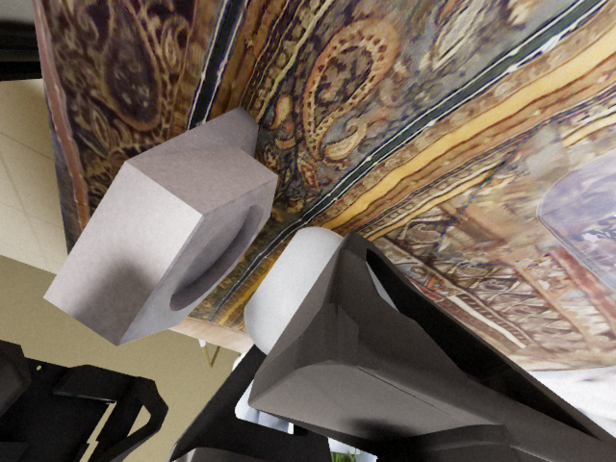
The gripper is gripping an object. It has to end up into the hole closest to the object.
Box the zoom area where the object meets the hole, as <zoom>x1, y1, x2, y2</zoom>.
<zoom>110, 130, 370, 390</zoom>
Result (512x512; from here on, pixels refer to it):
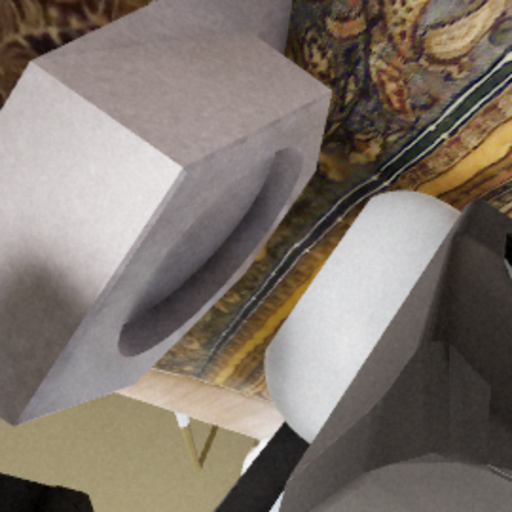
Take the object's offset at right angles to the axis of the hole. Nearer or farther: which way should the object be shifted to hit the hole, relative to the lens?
Farther
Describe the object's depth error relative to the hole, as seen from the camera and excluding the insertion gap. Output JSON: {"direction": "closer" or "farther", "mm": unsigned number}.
{"direction": "closer", "mm": 5}
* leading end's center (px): [321, 269]
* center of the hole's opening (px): [229, 245]
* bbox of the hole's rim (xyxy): [118, 147, 302, 357]
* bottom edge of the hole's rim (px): [139, 354]
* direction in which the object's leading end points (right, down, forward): [-0.82, -0.57, -0.04]
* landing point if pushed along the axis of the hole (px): [247, 217]
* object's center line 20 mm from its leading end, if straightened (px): [382, 311]
